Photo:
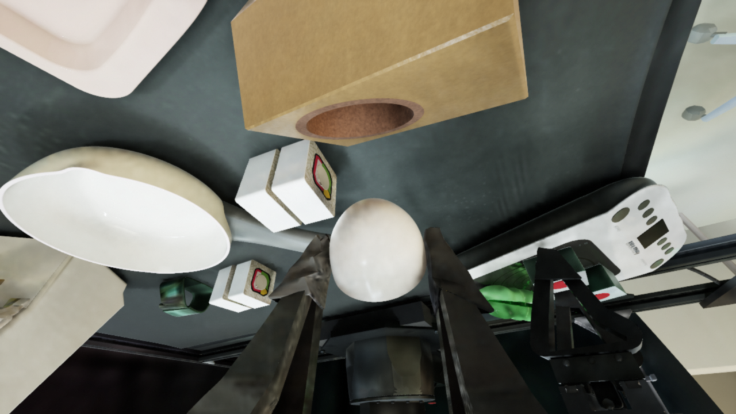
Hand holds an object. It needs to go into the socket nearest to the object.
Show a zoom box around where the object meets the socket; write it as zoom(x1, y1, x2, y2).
zoom(190, 0, 500, 310)
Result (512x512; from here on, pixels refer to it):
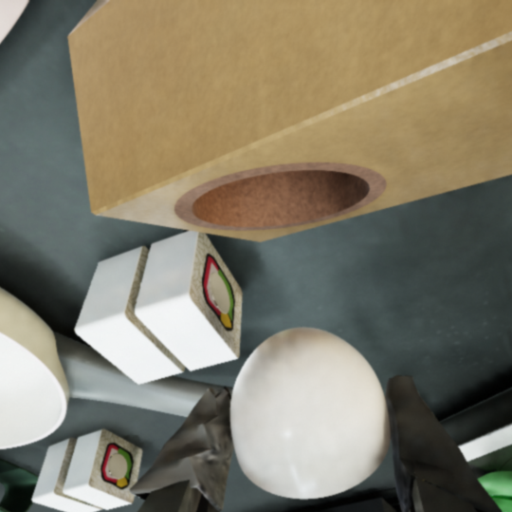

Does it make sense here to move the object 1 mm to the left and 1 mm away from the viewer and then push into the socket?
Not yet. That move goes the wrong way. Swing the object's back end 3° to the left and 31° toward the viewer, pivoting on its leading end. Shift the object 1 mm to the right and 1 mm away from the viewer. Then slide it straight in.
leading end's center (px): x=294, y=337
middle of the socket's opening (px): x=281, y=203
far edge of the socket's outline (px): x=283, y=224
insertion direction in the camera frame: [-0.12, -0.99, -0.03]
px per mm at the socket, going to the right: 4.6
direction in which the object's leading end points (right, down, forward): [-0.15, -0.83, -0.53]
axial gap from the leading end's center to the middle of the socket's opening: 29 mm
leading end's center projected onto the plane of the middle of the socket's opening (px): x=277, y=203
